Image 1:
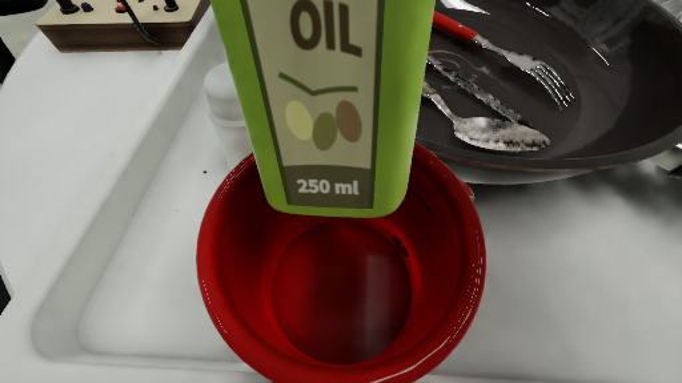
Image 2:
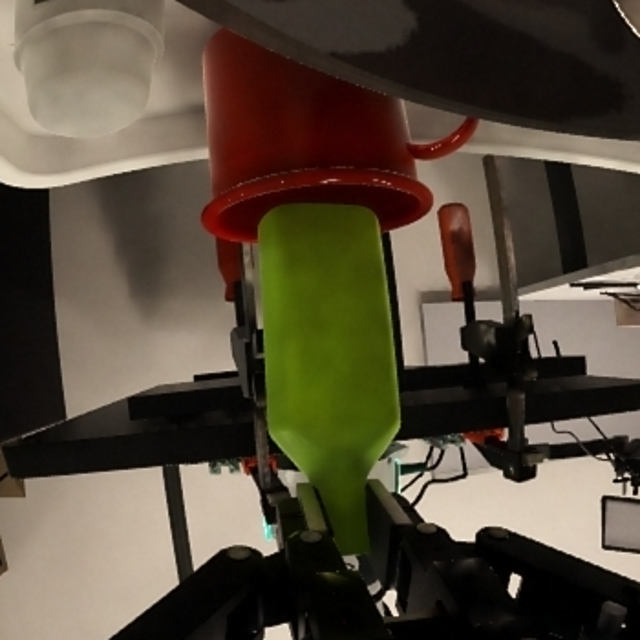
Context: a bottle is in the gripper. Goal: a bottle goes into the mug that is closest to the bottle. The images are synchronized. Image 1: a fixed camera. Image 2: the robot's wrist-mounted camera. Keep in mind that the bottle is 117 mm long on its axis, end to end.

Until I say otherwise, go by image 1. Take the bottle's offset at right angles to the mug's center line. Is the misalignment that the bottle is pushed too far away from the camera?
Yes
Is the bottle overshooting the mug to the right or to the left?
left
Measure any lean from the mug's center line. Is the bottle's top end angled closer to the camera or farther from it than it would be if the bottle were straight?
It's angled farther from the camera.
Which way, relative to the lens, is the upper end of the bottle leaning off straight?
Away from the lens
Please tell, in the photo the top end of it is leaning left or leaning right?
left
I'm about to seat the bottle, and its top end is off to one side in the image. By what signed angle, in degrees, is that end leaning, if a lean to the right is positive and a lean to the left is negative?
-2°
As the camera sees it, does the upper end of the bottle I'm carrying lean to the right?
No
